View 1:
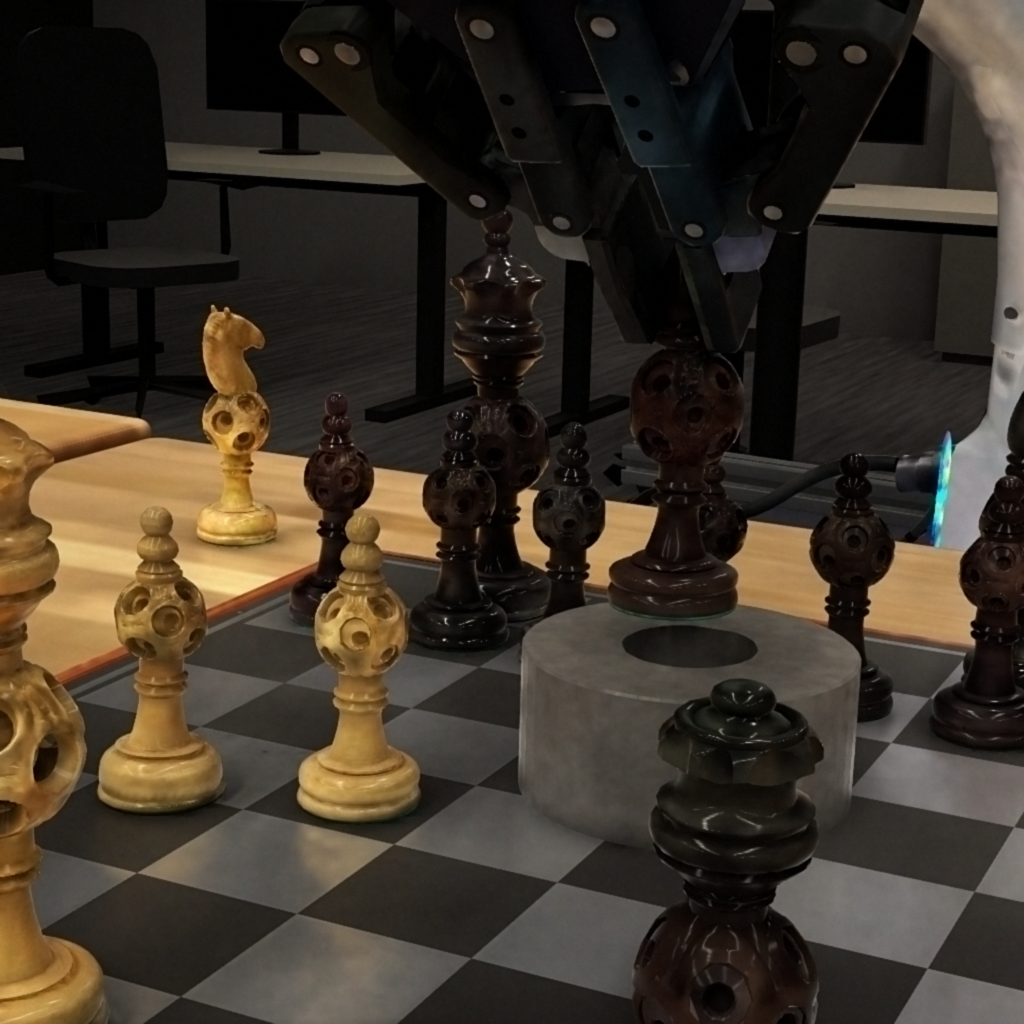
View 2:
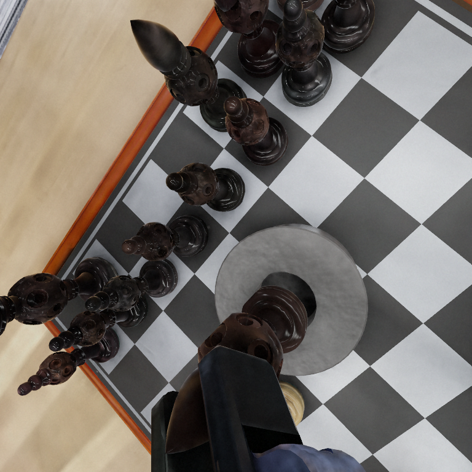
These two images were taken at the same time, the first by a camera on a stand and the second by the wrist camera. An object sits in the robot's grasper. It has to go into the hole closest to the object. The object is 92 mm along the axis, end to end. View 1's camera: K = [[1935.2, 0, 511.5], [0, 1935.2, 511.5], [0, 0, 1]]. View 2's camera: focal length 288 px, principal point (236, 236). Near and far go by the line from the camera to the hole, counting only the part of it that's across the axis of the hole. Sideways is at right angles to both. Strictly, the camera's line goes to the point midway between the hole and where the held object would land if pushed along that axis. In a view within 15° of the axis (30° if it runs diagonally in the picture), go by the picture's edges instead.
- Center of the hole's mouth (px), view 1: (690, 646)
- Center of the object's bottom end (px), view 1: (671, 606)
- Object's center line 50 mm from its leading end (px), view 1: (684, 394)
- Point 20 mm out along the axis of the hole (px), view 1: (694, 563)
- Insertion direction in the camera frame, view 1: [-0.03, 0.97, 0.24]
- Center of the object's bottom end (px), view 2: (276, 316)
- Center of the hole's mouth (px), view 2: (284, 302)
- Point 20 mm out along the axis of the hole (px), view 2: (278, 315)
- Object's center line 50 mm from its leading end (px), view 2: (240, 361)
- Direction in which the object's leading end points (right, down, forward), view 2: [0.37, -0.04, 0.93]
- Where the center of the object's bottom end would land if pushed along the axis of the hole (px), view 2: (279, 310)
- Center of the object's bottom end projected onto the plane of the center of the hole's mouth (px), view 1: (669, 643)

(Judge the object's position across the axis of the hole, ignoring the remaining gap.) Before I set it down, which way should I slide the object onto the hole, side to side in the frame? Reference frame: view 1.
Right

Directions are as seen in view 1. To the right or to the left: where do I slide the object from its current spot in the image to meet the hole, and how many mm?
To the right, 5.0 mm

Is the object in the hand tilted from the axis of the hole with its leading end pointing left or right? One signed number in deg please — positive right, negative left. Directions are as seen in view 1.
-1

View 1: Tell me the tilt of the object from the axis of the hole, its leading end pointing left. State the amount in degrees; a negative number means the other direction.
1

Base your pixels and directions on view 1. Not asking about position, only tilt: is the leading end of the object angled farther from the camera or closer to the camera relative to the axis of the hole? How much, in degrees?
Closer, 4 degrees

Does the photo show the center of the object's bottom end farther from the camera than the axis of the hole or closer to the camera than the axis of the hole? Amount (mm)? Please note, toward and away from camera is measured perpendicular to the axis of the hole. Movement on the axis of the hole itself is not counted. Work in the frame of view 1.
Farther, 0.8 mm

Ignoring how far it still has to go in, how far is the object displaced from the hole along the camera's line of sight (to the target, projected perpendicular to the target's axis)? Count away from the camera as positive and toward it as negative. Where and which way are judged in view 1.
+0.8 mm
